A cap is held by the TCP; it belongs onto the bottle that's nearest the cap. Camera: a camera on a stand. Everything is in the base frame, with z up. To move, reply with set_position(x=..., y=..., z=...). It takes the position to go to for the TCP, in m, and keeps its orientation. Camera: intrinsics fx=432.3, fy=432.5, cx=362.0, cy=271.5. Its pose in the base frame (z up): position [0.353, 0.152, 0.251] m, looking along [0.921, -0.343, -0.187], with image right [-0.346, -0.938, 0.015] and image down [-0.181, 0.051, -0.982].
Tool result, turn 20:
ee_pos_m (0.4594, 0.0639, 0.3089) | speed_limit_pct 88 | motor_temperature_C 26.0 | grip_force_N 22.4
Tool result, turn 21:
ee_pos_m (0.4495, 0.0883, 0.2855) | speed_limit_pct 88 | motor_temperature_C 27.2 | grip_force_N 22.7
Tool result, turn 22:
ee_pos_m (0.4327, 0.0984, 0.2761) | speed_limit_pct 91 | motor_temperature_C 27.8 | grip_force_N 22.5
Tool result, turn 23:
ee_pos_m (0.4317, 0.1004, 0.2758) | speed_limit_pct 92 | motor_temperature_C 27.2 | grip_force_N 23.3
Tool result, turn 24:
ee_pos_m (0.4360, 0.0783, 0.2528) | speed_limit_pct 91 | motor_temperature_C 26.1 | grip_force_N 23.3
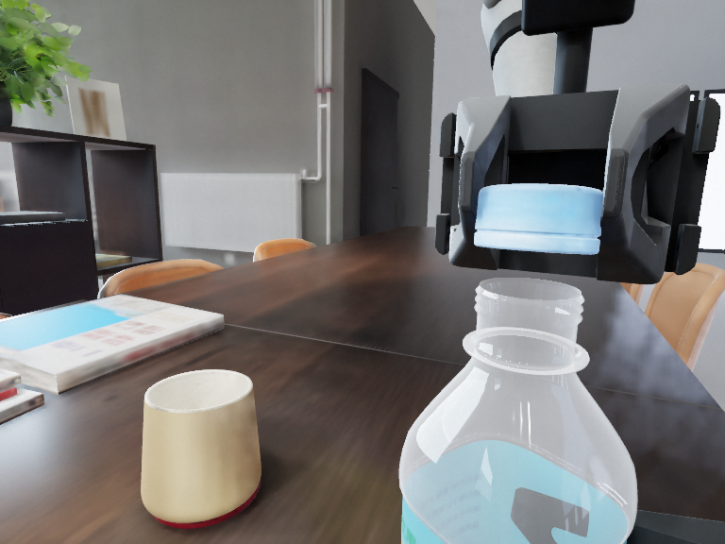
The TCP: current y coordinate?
0.0783 m

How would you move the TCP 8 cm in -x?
set_position(x=0.3560, y=0.0783, z=0.2528)

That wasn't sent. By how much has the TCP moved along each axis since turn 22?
(0.0033, -0.0201, -0.0233)
